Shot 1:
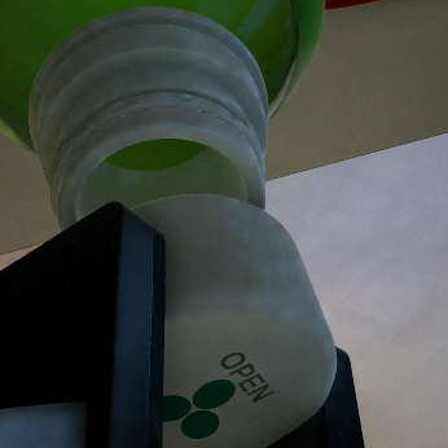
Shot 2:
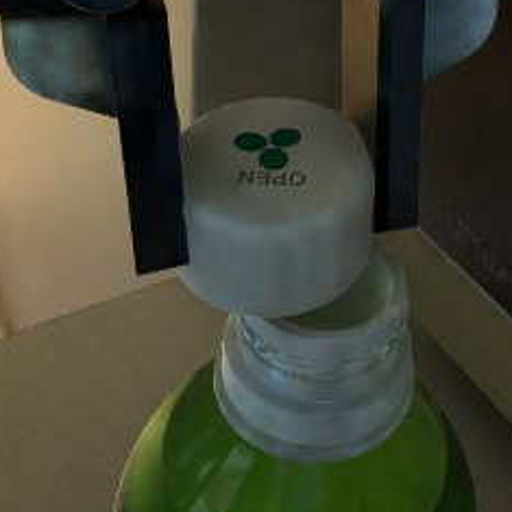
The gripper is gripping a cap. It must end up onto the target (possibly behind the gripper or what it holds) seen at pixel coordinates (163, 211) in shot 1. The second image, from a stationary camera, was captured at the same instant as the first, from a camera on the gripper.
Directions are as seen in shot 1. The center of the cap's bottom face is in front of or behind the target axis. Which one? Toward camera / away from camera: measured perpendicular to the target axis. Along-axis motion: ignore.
behind
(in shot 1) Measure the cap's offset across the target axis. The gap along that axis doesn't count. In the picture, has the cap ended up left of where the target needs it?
No
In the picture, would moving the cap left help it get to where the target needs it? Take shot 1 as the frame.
Yes
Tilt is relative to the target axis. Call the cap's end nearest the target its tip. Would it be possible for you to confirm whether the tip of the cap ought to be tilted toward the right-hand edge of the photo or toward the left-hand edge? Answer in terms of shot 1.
It ought to be tilted toward the right-hand edge.
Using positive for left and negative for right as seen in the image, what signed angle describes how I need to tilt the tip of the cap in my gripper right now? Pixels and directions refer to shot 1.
-4°
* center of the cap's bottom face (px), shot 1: (179, 285)
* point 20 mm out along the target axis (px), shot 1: (180, 335)
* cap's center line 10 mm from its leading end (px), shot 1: (195, 346)
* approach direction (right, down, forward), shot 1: [-0.14, -0.59, 0.79]
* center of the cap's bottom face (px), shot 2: (272, 243)
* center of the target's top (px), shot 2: (326, 277)
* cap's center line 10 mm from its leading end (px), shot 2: (272, 194)
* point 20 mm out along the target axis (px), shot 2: (338, 173)
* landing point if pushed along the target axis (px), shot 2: (271, 260)
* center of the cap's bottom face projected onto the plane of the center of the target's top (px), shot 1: (176, 265)
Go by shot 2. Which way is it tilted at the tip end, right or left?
right
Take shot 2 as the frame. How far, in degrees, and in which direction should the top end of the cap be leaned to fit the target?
3° to the right
